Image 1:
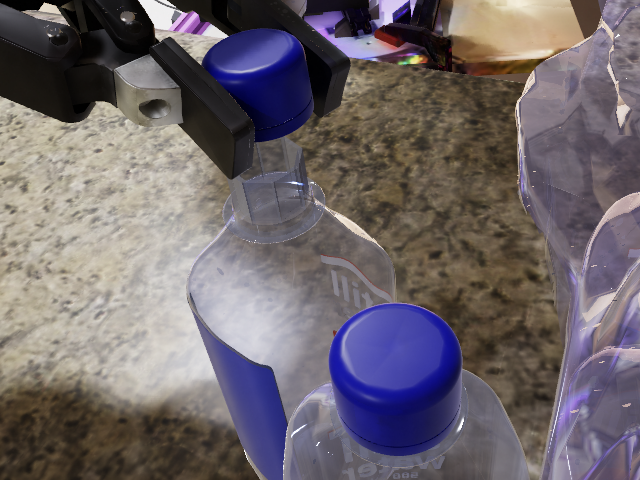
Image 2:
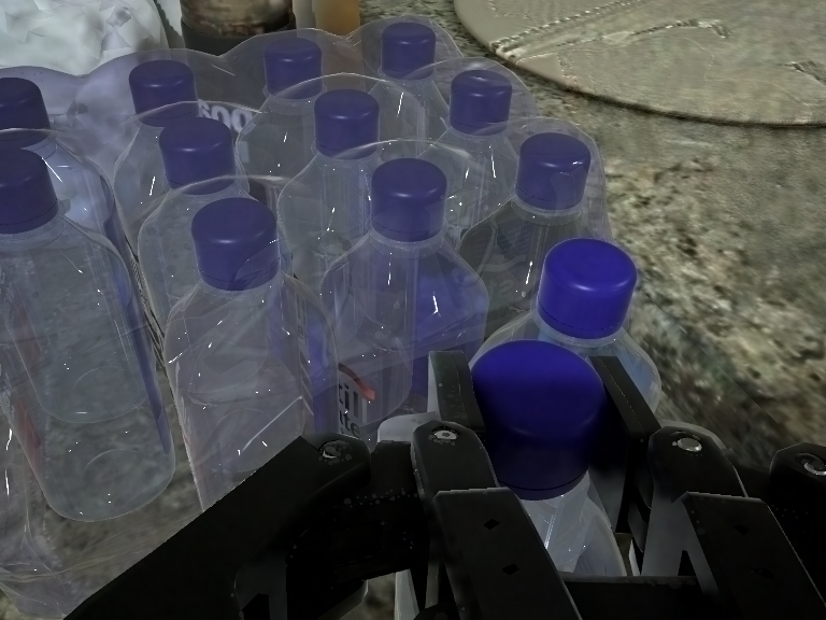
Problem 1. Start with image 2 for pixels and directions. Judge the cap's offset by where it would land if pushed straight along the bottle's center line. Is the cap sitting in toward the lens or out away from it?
in
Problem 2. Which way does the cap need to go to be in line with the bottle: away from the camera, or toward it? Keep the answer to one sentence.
It needs to go away from the camera.
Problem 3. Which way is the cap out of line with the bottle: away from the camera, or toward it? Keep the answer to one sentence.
It is out of line toward the camera.
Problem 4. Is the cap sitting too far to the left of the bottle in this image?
Yes
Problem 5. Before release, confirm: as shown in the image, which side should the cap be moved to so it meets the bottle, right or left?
Right
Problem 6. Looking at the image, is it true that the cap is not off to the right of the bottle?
Yes
